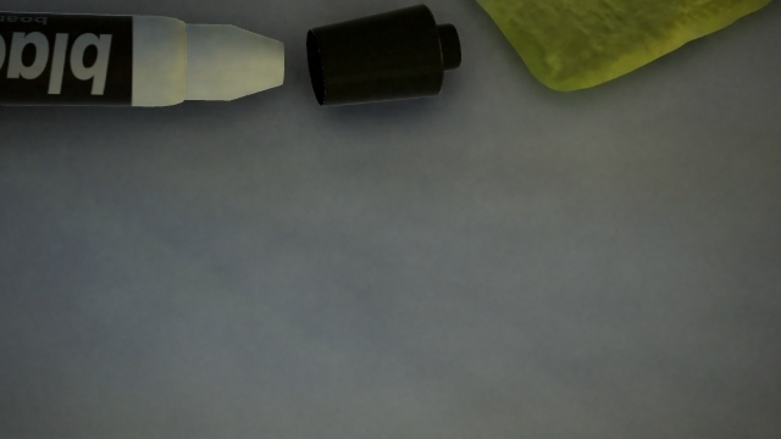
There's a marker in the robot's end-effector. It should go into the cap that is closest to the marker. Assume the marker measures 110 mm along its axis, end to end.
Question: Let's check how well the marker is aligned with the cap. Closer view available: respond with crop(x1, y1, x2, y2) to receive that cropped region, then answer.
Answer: crop(20, 0, 380, 360)
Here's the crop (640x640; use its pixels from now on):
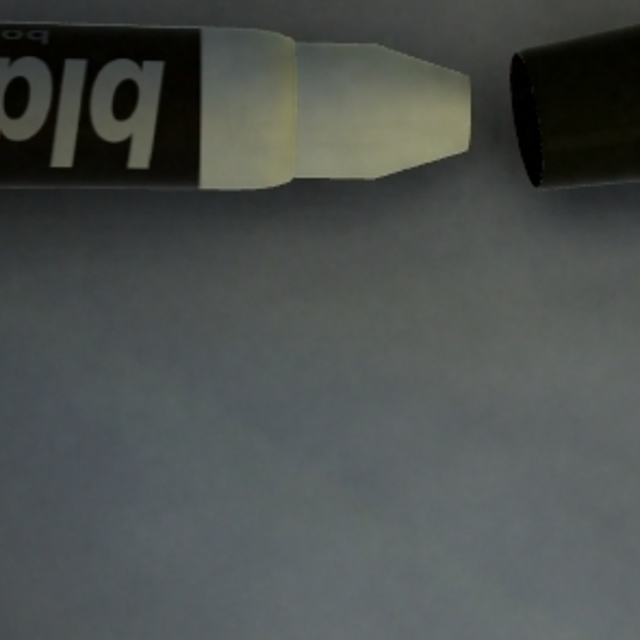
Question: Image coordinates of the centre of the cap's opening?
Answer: (528, 120)
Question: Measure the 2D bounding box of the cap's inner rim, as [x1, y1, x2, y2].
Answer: [512, 53, 544, 187]
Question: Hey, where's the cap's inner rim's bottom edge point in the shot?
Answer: (539, 187)
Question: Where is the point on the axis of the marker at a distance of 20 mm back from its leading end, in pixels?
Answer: (280, 109)
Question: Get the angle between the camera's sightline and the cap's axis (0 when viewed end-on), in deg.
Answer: 80
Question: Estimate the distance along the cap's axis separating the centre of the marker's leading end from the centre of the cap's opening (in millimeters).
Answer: 7
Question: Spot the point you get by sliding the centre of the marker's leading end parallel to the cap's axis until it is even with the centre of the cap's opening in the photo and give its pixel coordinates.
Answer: (526, 103)
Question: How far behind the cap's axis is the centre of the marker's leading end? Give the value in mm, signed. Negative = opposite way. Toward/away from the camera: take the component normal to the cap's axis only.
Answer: -1
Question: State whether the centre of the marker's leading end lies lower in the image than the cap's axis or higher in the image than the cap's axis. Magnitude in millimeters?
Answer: 2 mm higher
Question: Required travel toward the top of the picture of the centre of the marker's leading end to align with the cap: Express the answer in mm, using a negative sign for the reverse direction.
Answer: -2
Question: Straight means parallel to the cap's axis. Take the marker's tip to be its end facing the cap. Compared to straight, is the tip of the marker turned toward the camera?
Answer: Yes
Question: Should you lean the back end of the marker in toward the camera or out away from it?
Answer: toward
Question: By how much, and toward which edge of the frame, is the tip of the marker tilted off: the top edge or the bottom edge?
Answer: 10° toward the bottom edge
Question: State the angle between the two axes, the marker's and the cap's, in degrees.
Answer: 11
